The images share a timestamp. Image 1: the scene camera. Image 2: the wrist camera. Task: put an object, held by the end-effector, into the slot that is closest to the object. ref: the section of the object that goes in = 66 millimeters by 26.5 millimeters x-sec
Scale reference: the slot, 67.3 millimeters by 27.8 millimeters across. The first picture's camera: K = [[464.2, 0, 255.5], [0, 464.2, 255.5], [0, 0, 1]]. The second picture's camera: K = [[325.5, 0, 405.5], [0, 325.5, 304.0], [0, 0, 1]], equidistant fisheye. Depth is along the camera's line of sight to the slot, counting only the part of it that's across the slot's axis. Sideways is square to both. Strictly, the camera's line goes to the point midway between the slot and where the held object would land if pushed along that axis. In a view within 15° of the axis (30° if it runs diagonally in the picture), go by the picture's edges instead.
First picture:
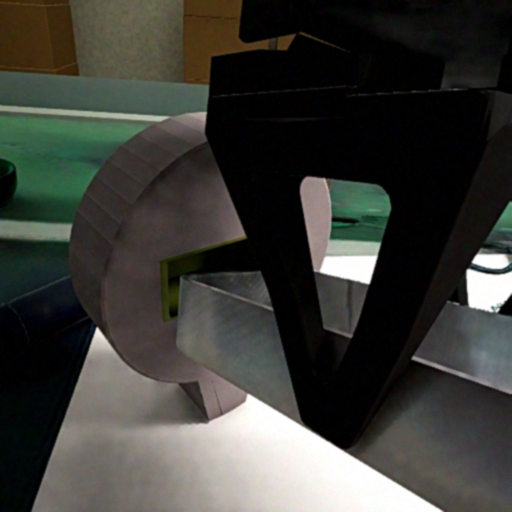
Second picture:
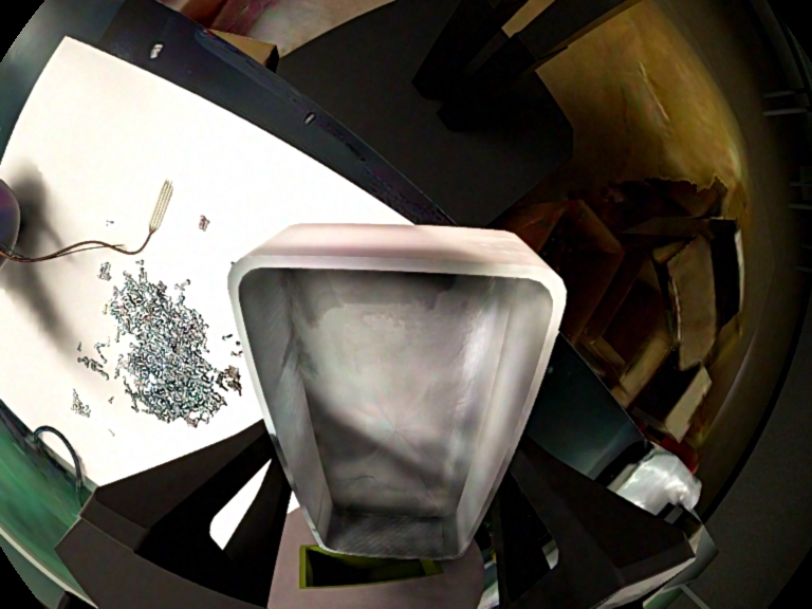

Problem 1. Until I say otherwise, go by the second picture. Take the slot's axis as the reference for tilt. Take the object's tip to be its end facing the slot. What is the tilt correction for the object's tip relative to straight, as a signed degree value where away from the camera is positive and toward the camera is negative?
-15°
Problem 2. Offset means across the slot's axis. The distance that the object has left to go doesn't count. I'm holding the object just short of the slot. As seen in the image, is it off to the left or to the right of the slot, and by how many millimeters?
To the right, 12.8 mm
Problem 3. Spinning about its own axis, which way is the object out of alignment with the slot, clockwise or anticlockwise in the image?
It's out clockwise.
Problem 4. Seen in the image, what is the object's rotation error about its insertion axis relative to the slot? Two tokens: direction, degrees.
clockwise 14
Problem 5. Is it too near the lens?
No
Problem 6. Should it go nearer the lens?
Yes
